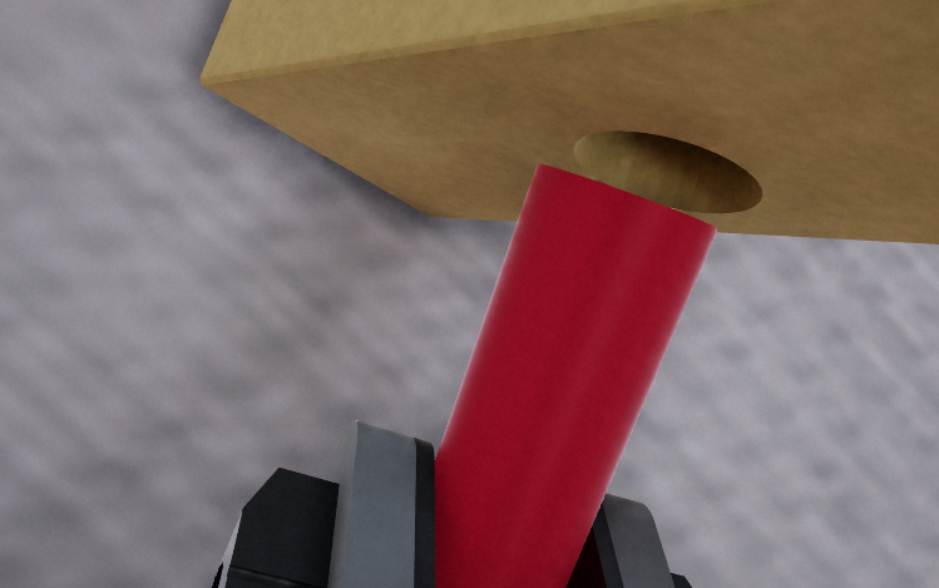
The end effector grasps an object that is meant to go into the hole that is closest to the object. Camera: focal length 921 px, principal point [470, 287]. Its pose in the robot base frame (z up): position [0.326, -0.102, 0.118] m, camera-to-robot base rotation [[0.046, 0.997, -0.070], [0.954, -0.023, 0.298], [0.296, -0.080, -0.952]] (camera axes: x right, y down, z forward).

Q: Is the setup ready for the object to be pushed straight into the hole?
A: Not yet. Tilt the object's rear end 4.0° to the right and 15.9° nearer to the camera, pivoting on its leading end. Shift the object 2.5 mm to the right and 7.0 mm further from the camera. Then guide it straight in.

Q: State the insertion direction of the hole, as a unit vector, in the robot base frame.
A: [-0.93, 0.37, 0.00]

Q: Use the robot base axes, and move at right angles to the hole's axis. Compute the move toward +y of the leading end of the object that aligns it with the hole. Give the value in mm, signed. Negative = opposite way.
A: 4.7

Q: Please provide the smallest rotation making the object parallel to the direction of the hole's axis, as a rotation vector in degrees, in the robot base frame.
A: [-6, -15, -3]
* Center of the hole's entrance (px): [665, 175]
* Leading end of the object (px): [626, 196]
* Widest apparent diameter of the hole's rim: 194 px
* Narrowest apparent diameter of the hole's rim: 68 px
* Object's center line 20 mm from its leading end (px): [537, 427]
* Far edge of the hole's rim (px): [655, 203]
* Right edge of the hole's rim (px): [760, 201]
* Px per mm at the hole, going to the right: 11.6
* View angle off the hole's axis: 69.8°
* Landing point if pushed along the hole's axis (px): [644, 137]
